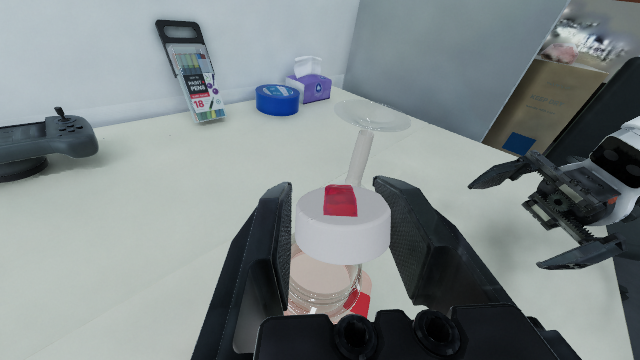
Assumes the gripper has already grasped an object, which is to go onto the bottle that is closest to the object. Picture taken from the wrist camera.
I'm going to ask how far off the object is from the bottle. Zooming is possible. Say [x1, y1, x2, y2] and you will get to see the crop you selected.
[230, 100, 450, 320]
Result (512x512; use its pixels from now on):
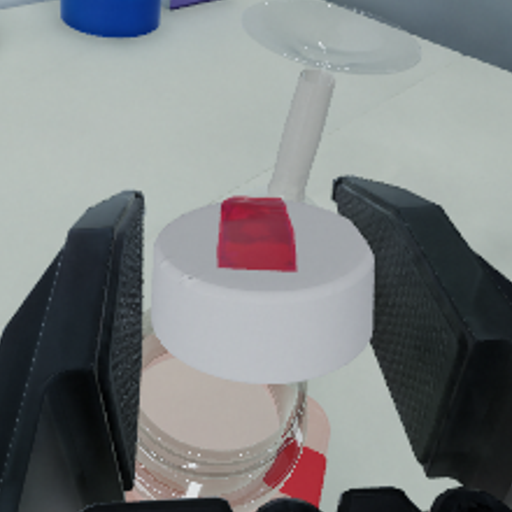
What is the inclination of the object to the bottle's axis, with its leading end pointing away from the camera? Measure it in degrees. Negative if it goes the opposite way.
-14
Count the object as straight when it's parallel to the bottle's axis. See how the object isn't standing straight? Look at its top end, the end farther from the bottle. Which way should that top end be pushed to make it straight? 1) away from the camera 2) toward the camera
2
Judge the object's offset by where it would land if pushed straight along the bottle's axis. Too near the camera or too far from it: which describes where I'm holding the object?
Too far from it.
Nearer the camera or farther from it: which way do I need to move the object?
Nearer the camera.
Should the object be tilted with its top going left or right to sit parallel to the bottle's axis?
right
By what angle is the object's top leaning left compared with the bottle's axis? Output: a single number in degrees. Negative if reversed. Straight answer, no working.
12
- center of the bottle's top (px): (215, 362)
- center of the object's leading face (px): (261, 308)
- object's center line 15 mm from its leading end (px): (261, 235)
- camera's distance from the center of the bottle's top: 10.4 cm
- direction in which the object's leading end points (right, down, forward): [0.02, 0.93, 0.35]
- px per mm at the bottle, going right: 5.4
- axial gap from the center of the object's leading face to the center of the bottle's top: 9.8 mm
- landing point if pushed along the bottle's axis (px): (251, 340)
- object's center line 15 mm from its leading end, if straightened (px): (277, 250)
